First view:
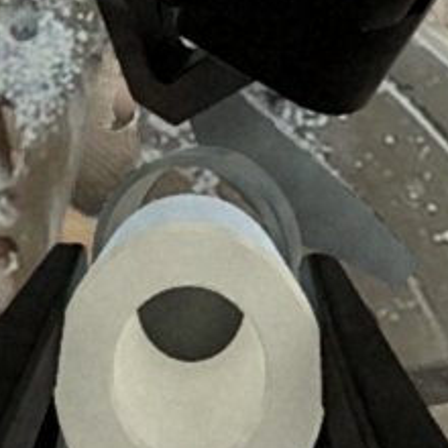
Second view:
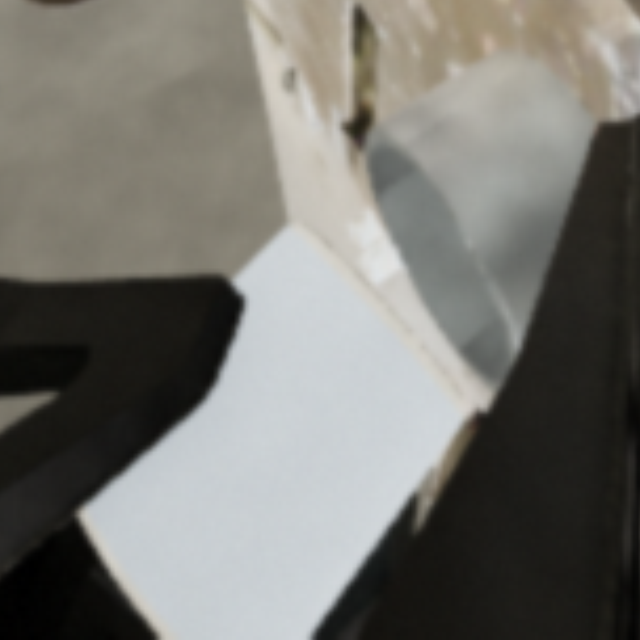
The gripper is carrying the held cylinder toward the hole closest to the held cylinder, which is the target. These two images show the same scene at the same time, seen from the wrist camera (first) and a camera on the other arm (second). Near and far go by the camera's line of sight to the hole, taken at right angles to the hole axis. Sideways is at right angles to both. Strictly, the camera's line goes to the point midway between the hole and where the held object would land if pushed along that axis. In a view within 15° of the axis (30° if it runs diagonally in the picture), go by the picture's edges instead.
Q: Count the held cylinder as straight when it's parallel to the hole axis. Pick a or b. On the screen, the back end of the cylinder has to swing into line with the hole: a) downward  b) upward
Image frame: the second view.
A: b
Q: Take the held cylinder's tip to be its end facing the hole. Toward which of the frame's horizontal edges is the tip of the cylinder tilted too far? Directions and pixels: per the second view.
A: Toward the top edge
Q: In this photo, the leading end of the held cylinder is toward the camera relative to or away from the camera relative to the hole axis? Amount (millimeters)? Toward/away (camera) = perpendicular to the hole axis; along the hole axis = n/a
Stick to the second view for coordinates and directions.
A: Away, 4.7 mm
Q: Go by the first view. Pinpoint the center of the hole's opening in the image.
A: [185, 262]
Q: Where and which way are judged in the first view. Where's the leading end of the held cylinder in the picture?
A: [190, 297]
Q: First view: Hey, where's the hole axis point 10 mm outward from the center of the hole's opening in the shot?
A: [170, 276]
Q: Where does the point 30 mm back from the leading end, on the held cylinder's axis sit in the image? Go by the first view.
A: [189, 365]
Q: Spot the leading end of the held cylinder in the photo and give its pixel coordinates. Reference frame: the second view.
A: [380, 310]
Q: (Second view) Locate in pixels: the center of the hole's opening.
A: [434, 259]
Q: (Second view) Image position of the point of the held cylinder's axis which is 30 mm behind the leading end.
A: [178, 549]
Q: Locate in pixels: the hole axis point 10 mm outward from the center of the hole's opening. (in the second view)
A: [368, 309]
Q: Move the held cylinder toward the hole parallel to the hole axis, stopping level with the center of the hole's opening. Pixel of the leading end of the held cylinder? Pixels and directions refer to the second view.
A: [431, 271]
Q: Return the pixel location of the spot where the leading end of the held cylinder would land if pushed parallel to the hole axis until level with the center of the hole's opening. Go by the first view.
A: [201, 284]
